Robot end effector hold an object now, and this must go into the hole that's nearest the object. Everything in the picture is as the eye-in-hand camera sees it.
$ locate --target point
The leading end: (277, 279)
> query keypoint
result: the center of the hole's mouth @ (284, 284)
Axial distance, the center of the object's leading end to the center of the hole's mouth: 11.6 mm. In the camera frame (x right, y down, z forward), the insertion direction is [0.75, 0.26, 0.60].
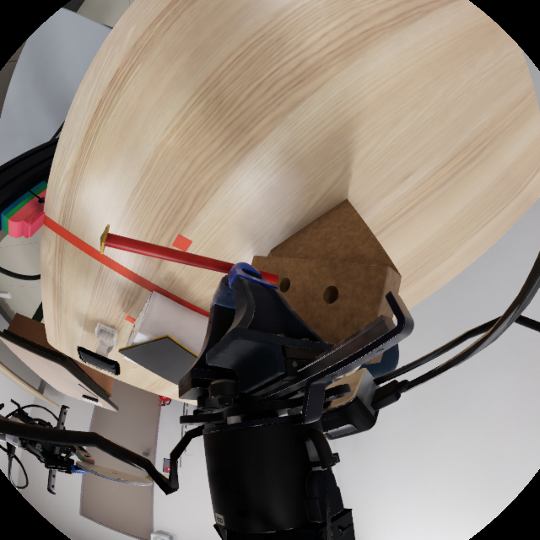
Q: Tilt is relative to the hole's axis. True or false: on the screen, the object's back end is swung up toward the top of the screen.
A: False

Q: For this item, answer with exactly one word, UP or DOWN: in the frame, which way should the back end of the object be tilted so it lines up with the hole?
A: UP
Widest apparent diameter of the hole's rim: 15 px
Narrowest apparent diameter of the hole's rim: 10 px
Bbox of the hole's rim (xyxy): [279, 277, 290, 292]
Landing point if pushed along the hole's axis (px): (287, 282)
